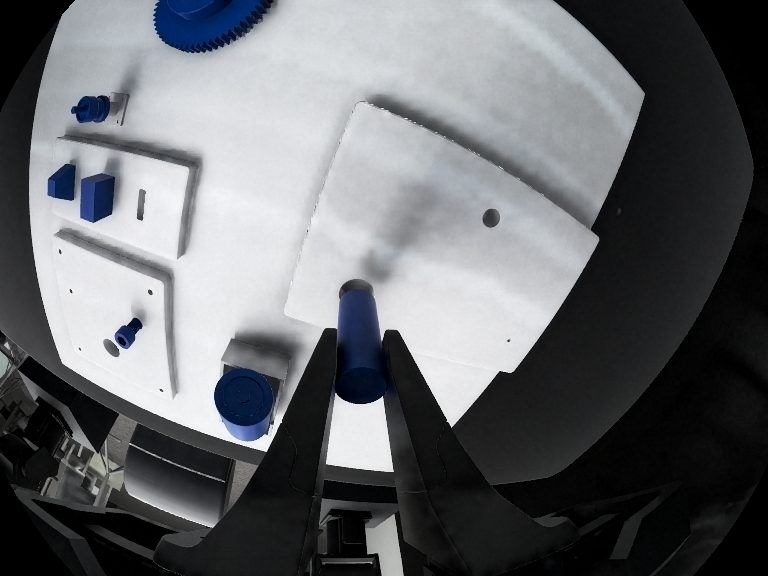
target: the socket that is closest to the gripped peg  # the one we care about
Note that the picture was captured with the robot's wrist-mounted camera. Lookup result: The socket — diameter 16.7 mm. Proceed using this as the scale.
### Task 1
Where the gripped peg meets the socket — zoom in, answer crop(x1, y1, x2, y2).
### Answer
crop(280, 250, 460, 430)
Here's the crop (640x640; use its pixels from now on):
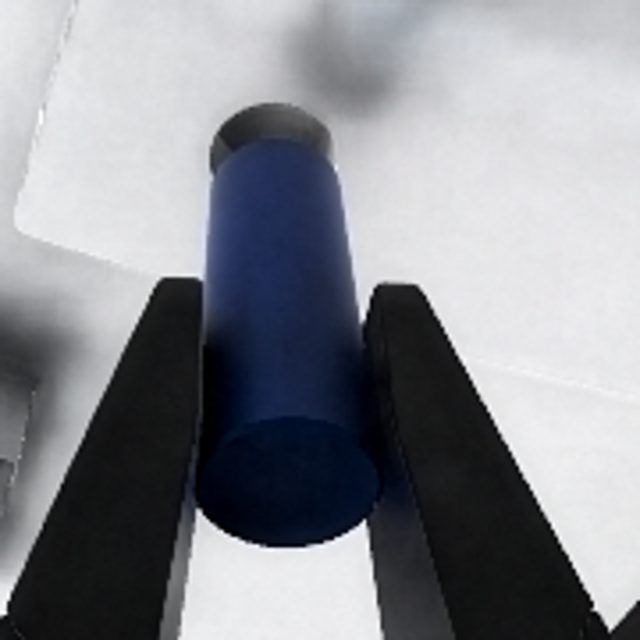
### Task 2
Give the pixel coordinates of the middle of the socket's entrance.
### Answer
[273, 160]
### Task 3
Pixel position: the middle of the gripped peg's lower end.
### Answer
[275, 195]
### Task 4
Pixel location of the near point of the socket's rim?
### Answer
[271, 103]
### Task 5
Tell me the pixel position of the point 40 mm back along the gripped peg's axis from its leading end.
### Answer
[284, 418]
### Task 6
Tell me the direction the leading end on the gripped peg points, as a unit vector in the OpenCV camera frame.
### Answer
[-0.10, -0.45, 0.89]
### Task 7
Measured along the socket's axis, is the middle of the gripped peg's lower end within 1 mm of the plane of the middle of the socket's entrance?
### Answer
No
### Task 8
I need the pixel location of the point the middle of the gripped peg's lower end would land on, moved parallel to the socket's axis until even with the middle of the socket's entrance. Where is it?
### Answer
[273, 146]
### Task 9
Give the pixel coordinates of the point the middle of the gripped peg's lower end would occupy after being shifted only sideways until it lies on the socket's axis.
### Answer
[275, 210]
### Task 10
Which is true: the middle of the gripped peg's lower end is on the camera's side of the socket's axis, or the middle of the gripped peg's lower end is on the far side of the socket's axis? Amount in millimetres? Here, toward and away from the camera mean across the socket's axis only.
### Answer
Camera's side, 2.1 mm
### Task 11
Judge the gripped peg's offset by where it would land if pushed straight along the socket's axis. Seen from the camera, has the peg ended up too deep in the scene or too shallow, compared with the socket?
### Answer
Too shallow
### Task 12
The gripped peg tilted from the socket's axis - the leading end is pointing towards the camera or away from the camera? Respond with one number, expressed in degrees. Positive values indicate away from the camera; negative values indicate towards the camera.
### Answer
1
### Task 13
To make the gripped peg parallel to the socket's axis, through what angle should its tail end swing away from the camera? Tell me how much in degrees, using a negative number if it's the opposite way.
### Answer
1
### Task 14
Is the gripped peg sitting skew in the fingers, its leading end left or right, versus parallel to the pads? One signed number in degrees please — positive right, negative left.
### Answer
1
